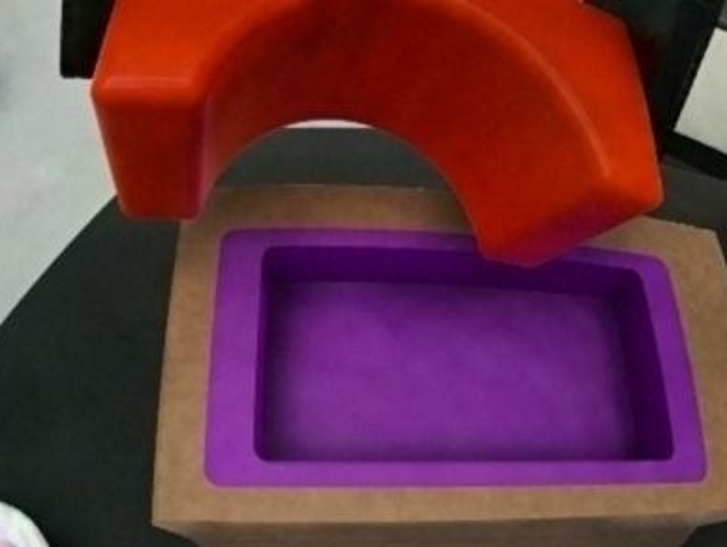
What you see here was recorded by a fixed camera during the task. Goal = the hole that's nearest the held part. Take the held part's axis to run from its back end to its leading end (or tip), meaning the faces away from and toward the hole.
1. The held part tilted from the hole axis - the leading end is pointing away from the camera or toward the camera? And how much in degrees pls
Away, 10°

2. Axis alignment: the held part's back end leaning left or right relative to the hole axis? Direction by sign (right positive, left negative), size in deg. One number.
15

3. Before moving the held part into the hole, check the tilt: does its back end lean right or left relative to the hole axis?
Right

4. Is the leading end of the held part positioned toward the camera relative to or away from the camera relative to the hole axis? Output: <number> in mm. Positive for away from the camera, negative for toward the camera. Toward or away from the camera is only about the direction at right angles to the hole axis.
18.3

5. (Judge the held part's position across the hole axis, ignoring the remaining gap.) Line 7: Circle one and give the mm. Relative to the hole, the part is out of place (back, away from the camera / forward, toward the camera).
Back, away from the camera, 18.3 mm

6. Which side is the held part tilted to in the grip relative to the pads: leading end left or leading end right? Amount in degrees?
Right, 1°

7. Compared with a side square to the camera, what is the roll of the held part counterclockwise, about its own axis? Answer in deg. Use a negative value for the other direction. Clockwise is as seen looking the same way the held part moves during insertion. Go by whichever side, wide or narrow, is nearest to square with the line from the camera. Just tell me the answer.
22
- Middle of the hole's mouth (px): (478, 348)
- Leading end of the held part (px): (348, 148)
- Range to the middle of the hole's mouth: 8.6 cm
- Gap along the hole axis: 14.5 mm
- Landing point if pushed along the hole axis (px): (344, 207)
